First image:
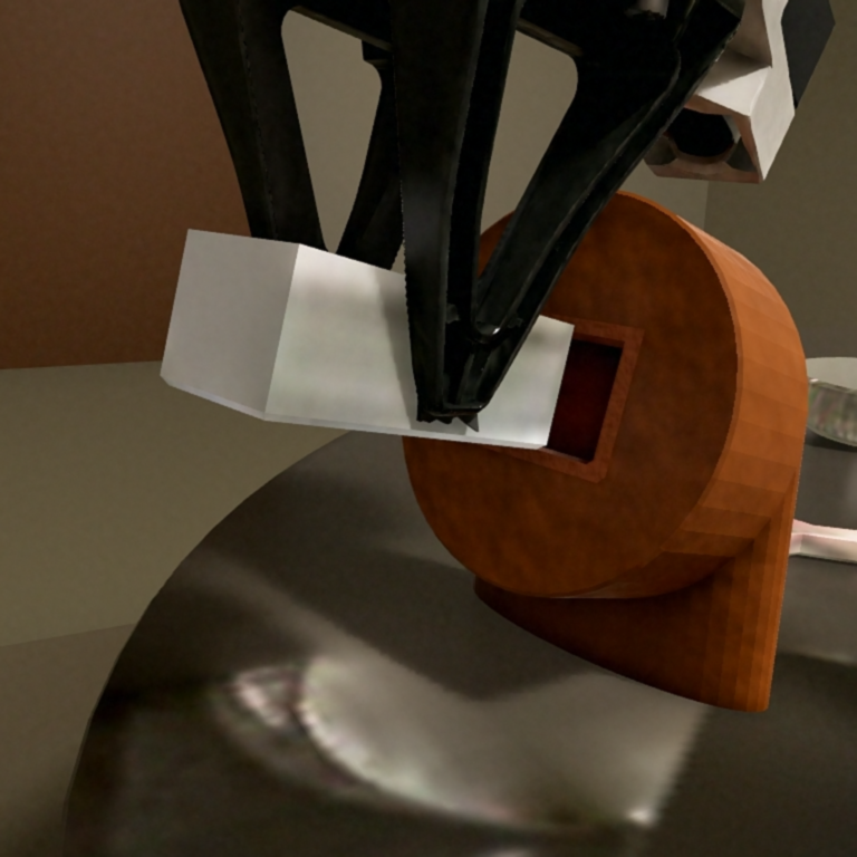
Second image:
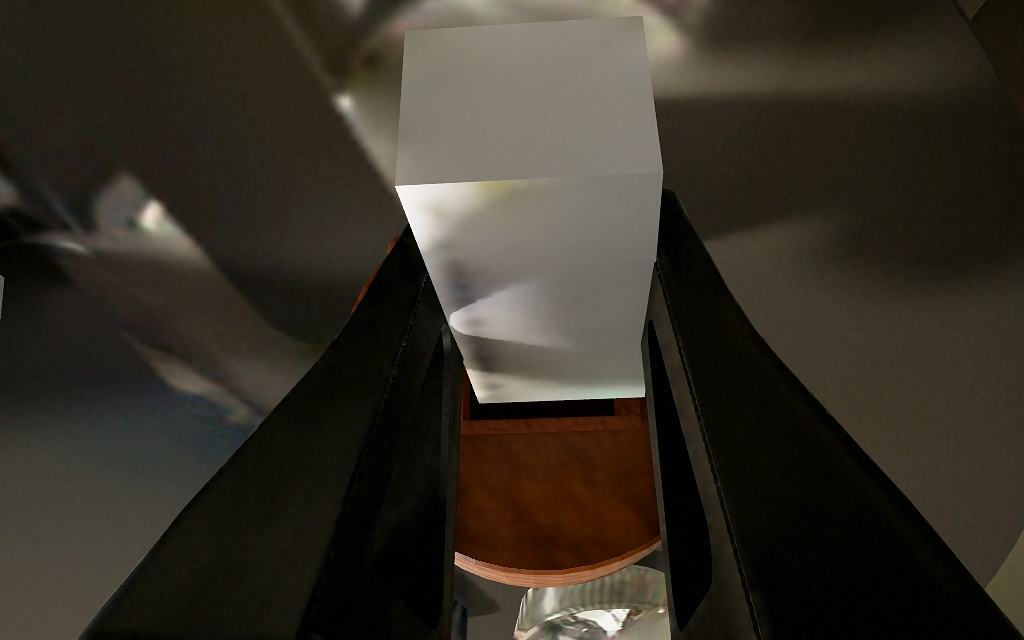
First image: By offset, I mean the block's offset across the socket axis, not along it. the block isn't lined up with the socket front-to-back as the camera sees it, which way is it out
back, away from the camera

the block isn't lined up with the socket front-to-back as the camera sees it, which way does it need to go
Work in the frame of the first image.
forward, toward the camera

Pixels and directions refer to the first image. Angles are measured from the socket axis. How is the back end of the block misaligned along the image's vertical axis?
Tilted down

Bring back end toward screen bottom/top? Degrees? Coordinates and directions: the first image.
Toward screen top, 3°

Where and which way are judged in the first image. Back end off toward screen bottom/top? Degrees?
Toward screen bottom, 3°
